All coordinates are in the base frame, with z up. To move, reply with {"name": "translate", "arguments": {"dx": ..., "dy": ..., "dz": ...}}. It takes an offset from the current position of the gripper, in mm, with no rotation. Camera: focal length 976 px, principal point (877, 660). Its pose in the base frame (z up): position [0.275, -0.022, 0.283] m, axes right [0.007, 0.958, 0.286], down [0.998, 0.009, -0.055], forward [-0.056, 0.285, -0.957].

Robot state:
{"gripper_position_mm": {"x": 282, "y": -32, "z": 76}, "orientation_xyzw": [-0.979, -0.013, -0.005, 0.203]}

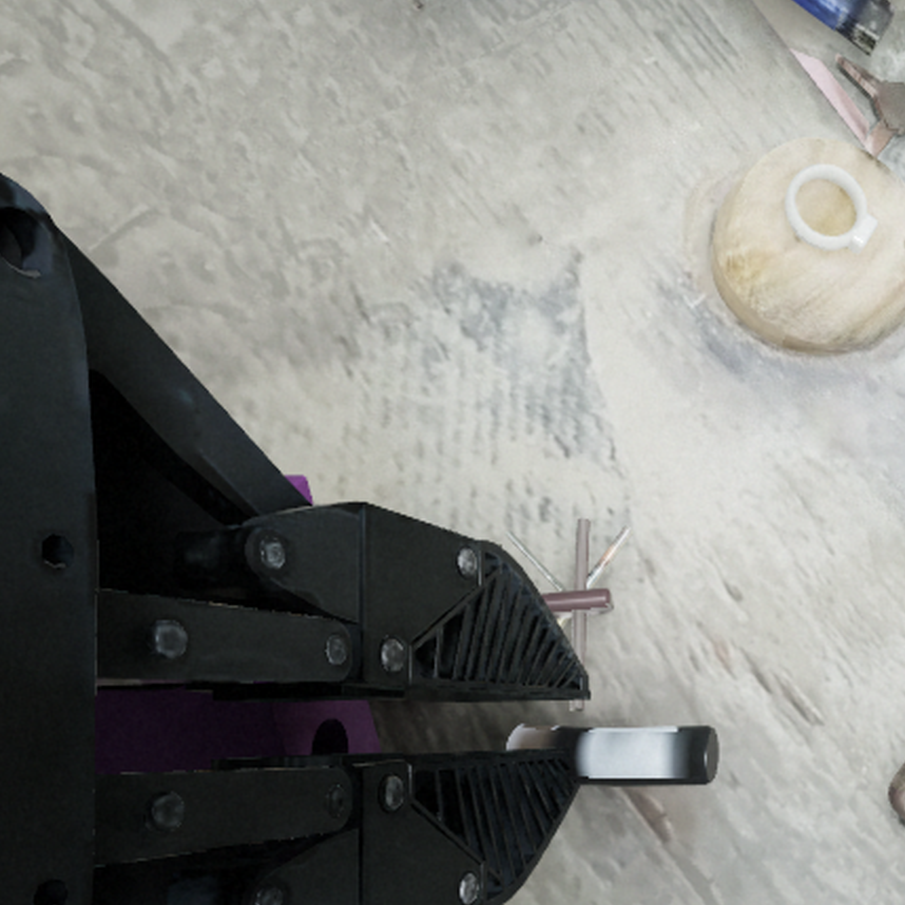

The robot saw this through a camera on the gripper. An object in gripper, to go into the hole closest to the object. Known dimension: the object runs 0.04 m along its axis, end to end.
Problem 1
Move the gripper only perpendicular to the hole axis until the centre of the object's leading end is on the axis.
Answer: {"name": "translate", "arguments": {"dx": 0, "dy": -1, "dz": 6}}

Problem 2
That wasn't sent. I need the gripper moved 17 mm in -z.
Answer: {"name": "translate", "arguments": {"dx": 0, "dy": 0, "dz": -17}}

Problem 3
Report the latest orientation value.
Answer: [-0.979, -0.013, -0.005, 0.203]
